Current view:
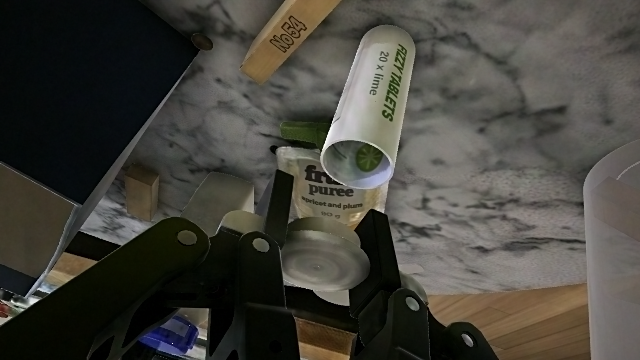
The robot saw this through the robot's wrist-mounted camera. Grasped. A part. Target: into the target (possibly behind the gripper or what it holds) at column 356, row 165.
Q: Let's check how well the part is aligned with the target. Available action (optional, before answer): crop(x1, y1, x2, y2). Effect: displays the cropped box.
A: crop(260, 80, 480, 300)
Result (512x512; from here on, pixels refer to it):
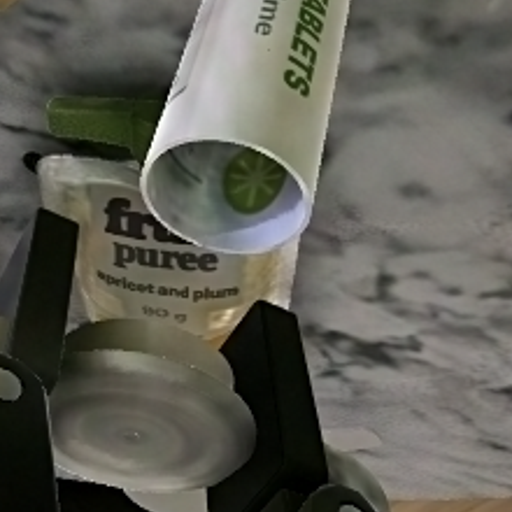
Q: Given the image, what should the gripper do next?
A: Swing the part's rear end 6 degrees left and 4 degrees farther from the camera, pivoting on its leading end. Move the part 5.1 mm right and 2.5 mm closer to the camera. Then guide it straight in.
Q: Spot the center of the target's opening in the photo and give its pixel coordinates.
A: (224, 198)
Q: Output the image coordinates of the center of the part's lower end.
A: (143, 373)
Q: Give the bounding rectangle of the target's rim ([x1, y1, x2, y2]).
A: [145, 139, 305, 249]
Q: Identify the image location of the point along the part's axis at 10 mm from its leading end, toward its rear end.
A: (132, 431)
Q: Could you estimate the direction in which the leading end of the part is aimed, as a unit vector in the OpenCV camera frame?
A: [0.15, -0.74, 0.65]
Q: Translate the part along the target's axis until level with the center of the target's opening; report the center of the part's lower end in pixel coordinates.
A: (193, 199)
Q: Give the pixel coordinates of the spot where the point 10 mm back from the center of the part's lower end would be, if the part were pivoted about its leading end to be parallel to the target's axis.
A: (126, 432)
